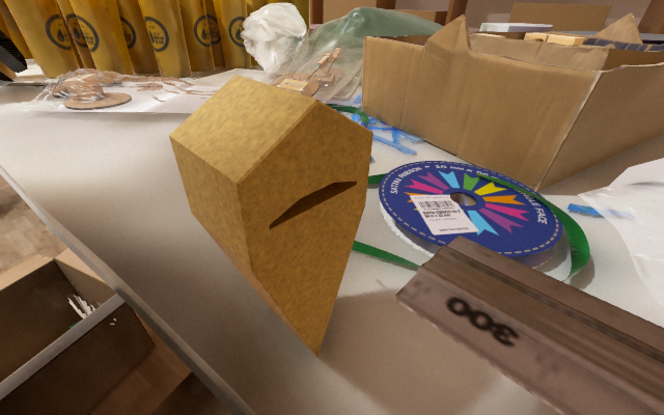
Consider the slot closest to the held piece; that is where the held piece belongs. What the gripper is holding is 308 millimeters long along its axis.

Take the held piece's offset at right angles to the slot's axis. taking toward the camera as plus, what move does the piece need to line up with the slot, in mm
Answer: +12.5 mm

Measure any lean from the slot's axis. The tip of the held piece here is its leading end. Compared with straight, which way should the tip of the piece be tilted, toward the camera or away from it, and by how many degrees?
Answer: Toward the camera, 2.6°

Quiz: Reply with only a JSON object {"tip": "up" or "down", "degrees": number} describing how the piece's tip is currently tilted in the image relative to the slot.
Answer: {"tip": "down", "degrees": 1.7}
